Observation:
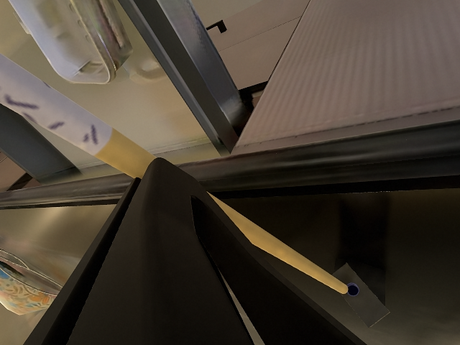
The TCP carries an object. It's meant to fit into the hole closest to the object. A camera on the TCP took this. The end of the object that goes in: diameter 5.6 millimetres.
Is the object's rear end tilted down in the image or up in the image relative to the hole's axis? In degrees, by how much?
up, 10°
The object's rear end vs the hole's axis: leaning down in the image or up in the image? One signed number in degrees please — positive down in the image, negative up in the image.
-10
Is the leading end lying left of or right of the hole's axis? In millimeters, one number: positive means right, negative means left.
-4.3
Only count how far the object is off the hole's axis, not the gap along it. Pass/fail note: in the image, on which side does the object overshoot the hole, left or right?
Left
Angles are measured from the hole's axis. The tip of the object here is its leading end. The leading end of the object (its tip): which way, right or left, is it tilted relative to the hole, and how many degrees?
Right, 16°
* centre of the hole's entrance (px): (352, 289)
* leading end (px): (343, 289)
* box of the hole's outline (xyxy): [346, 283, 358, 295]
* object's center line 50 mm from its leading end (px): (302, 263)
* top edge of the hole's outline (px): (351, 283)
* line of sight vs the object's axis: 23°
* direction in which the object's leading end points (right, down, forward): [0.62, 0.48, 0.61]
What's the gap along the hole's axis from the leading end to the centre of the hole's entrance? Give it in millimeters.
Unclear when looking along the axis: probably 1 to 21 mm. A side view would settle it.
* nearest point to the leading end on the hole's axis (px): (352, 289)
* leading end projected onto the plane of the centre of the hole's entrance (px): (344, 289)
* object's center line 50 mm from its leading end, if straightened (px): (338, 283)
